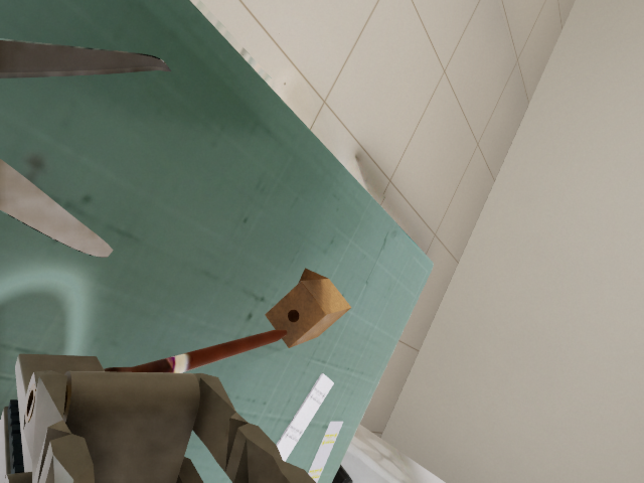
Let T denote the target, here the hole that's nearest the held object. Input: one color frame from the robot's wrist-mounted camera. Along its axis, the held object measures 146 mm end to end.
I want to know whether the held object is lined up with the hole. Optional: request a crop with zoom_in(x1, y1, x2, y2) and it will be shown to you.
zoom_in(220, 270, 330, 380)
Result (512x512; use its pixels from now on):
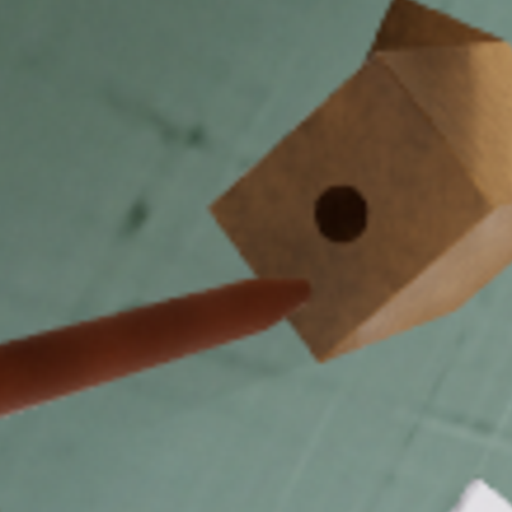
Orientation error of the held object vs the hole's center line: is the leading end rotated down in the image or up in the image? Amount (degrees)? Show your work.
Leading end at (299, 292)
50 mm back along its center line: (83, 359)
If it were straight, that would be at (79, 359)
The difference has a component of 0.5 px down in the image
At about 9.84 px/mm, that's 0.5 / 9.84 = 0.1 mm
Its tail end leans asin(0.1 / 50) = 0° that way
Answer: 0 degrees
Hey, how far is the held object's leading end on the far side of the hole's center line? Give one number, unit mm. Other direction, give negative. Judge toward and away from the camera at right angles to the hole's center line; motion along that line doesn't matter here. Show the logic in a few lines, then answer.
Leading end at (299, 292), hole at (341, 214)
Gap along the axis ≈ 10.8 mm
Pushed straight in, it lands at (337, 280)
Its miss has a component of 21.0 px away from the camera
Scale that way ≈ 6.95 px/mm
Offset = 21.0 / 6.95 = 3.0 mm
Answer: 3.0
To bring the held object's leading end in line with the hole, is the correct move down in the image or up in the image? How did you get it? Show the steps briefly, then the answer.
Leading end at (299, 292), hole at (341, 214)
Gap along the axis ≈ 10.8 mm
Pushed straight in, it lands at (337, 280)
Its miss has a component of 62.7 px down in the image
Scale that way ≈ 7.75 px/mm
Offset = 62.7 / 7.75 = 8.1 mm
Answer: up
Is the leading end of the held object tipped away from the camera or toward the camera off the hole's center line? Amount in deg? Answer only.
away, 1 degree
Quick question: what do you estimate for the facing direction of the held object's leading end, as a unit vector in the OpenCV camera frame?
[0.36, 0.05, 0.93]
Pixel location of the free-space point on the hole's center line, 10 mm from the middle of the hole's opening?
(306, 222)
